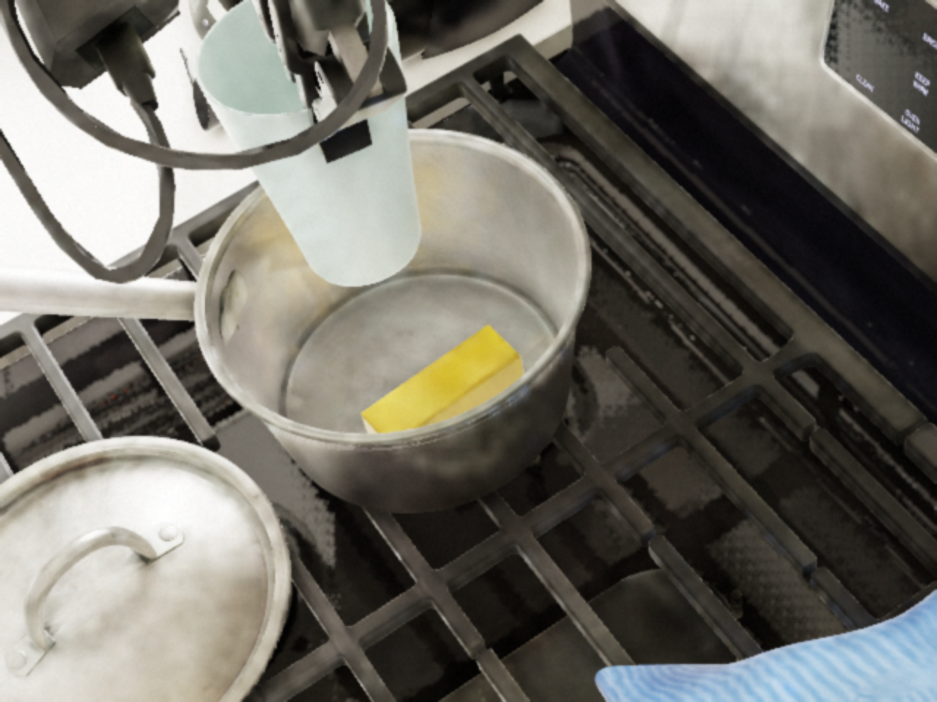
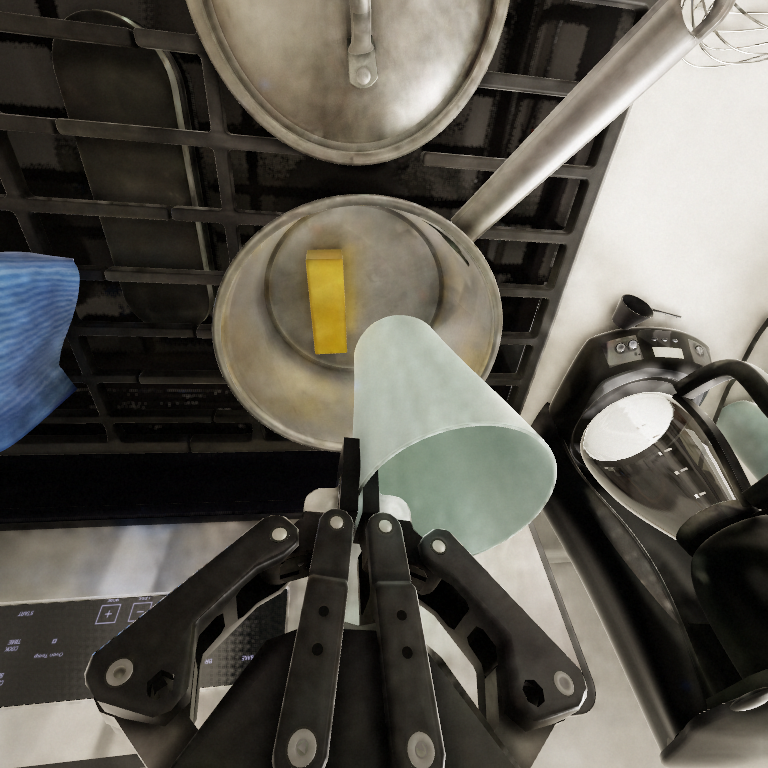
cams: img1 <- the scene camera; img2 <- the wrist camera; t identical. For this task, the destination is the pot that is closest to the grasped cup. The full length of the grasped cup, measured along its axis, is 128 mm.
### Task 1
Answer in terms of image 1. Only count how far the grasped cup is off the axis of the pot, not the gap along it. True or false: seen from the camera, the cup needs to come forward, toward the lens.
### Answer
True
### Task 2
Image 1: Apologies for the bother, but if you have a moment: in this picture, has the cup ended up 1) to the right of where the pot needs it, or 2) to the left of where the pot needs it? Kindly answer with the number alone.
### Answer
2
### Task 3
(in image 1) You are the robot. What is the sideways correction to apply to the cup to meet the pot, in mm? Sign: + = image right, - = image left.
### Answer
+7 mm
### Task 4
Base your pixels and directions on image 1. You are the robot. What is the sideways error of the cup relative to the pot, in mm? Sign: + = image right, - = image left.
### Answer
-7 mm
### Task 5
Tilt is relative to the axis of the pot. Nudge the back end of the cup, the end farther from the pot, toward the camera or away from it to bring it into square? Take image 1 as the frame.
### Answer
Toward the camera
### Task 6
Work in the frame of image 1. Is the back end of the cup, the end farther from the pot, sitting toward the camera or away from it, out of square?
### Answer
Away from it
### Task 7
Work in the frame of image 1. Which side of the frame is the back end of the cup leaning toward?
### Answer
Left
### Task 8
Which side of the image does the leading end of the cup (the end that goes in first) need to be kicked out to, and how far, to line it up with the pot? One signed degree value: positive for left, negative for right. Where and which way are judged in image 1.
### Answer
2°
